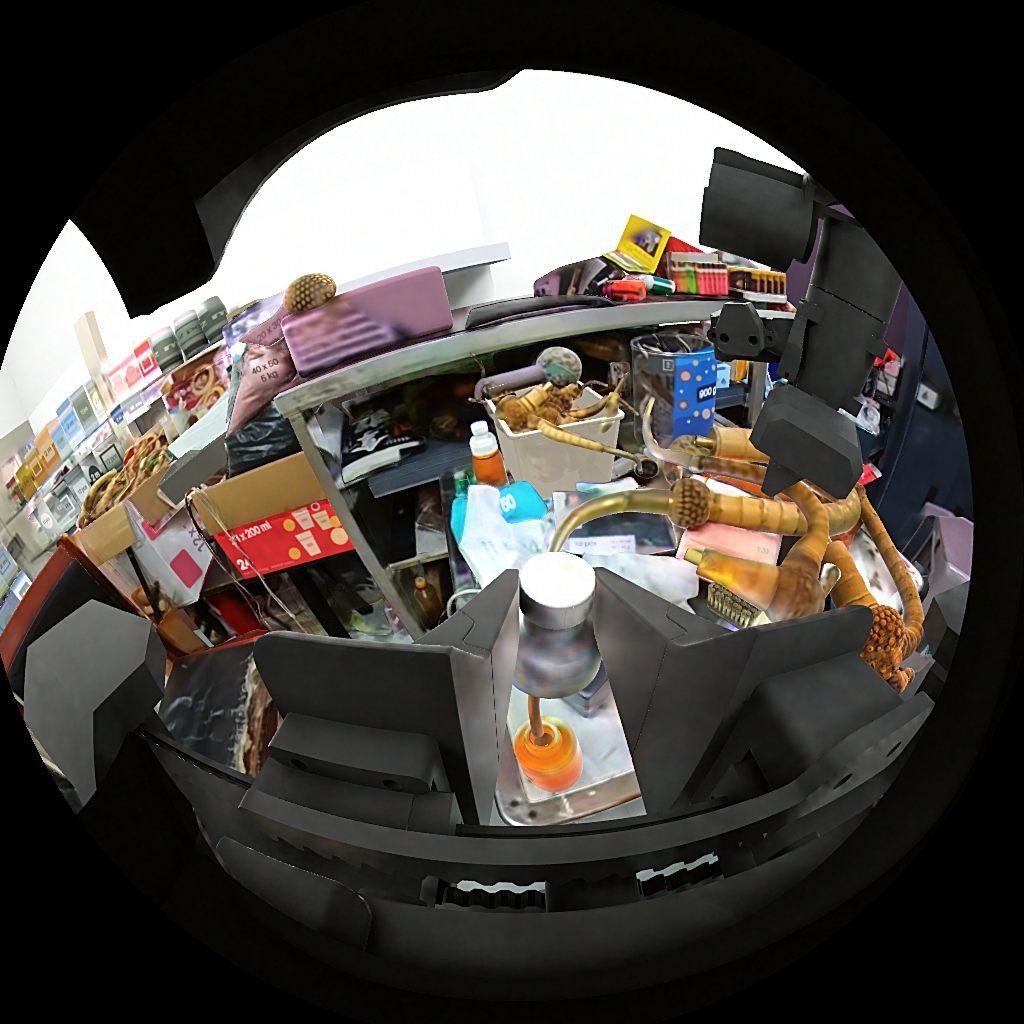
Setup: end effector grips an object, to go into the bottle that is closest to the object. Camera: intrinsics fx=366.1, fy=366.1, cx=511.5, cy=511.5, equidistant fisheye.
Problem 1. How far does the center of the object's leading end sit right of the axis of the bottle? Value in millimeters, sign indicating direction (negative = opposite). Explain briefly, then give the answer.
Lower end at (537, 732), bottle at (541, 735)
Gap along the axis ≈ 14.5 mm
Pushed straight in, it lands at (540, 739)
Its miss has a component of 2.8 px left
Scale that way ≈ 1.69 px/mm
Offset = 2.8 / 1.69 = 1.7 mm
So: -1.7
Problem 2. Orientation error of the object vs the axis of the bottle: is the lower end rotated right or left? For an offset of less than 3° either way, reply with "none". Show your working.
Lower end at (537, 732)
50 mm back along its center line: (541, 696)
If it were straight, that would be at (524, 701)
The difference has a component of 18.0 px right
At about 2.24 px/mm, that's 18.0 / 2.24 = 8.0 mm
Its back end leans asin(8.0 / 50) = 9° that way, so its lower end points left
So: left
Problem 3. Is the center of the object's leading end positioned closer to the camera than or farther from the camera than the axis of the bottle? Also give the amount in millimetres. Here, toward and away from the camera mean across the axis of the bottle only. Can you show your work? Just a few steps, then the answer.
Lower end at (537, 732), bottle at (541, 735)
Gap along the axis ≈ 14.5 mm
Pushed straight in, it lands at (540, 739)
Its miss has a component of 3.8 px closer to the camera
Scale that way ≈ 1.52 px/mm
Offset = 3.8 / 1.52 = 2.5 mm
So: closer, 2.5 mm
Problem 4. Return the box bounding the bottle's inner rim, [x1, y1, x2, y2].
[529, 724, 553, 746]
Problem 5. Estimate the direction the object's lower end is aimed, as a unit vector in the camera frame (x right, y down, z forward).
[0.02, 0.81, 0.58]
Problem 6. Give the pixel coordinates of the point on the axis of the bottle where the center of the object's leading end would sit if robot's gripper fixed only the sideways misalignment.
(538, 728)
